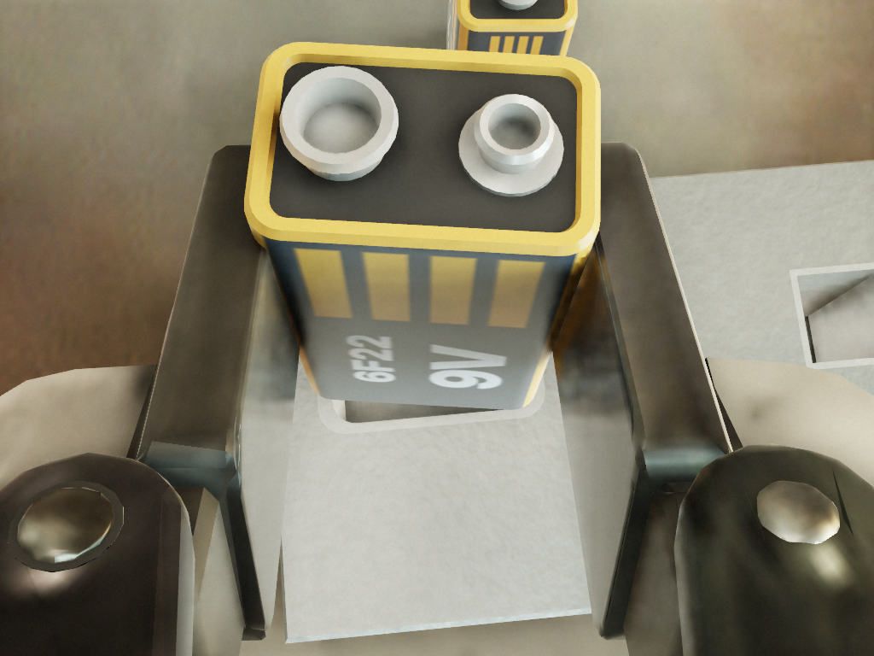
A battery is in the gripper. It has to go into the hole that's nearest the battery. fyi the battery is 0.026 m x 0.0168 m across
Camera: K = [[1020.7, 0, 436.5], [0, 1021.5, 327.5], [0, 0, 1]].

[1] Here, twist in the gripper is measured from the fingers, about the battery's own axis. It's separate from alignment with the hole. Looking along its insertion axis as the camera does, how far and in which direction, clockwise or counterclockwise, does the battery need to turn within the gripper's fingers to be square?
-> It needs to turn 4° counterclockwise in the fingers.

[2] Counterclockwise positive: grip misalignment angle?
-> -4°

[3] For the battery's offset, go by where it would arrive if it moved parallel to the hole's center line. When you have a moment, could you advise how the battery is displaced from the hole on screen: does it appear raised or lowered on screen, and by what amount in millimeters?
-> Lowered, 3 mm

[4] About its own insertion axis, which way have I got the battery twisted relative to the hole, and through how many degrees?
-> Clockwise, through 9 degrees.

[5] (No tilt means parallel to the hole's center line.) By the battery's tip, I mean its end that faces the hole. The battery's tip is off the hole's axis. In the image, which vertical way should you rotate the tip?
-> Up
